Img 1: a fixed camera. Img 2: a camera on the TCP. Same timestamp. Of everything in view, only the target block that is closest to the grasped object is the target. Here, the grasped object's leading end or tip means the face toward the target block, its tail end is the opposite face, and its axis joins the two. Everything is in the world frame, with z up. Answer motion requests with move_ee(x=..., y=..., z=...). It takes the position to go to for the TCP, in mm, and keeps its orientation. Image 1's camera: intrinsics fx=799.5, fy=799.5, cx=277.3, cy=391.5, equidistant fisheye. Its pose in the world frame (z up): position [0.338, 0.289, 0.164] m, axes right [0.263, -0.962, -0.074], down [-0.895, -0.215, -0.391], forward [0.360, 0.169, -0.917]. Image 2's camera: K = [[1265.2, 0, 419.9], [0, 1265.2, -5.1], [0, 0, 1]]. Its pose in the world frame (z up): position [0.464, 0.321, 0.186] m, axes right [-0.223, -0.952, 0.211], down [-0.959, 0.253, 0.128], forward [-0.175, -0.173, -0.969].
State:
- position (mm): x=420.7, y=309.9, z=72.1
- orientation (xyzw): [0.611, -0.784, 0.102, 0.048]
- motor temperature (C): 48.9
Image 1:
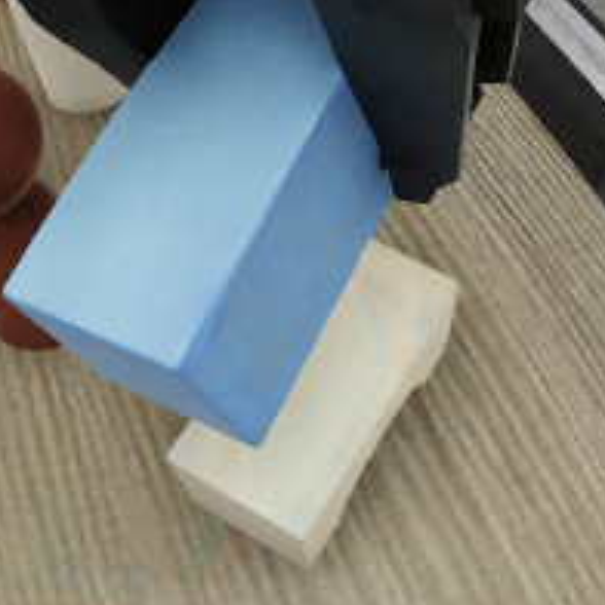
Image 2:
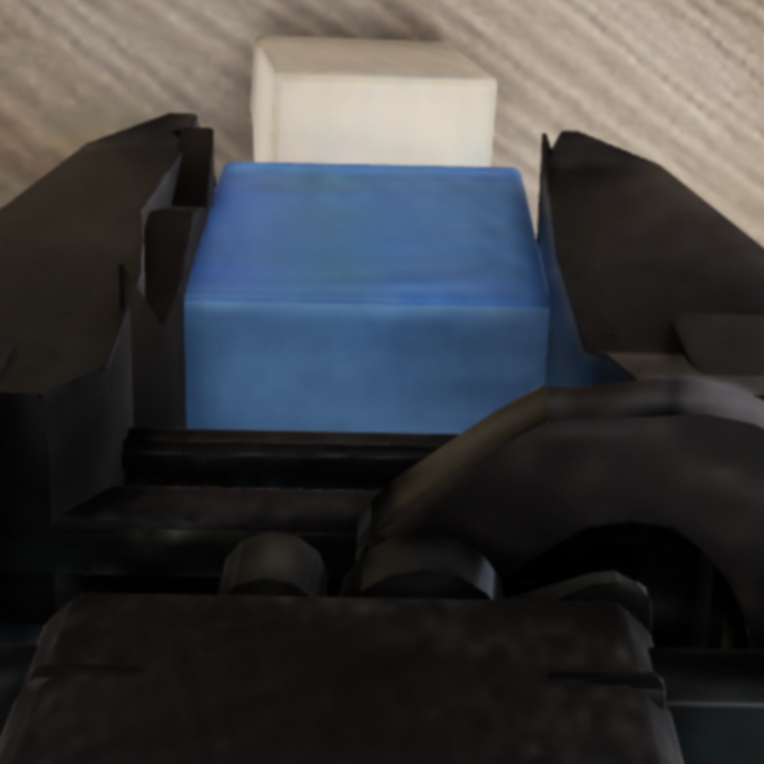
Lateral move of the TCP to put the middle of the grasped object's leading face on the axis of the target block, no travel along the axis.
move_ee(x=418.6, y=303.2, z=72.1)
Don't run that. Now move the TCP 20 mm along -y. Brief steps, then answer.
Now at x=420.7, y=309.9, z=72.1
Move by x=0.0, y=-20.0, z=0.0
x: 420.7 + 0.0 = 420.7
y: 309.9 - 20.0 = 289.9
z: 72.1 + 0.0 = 72.1
Final answer: move_ee(x=420.7, y=289.9, z=72.1)
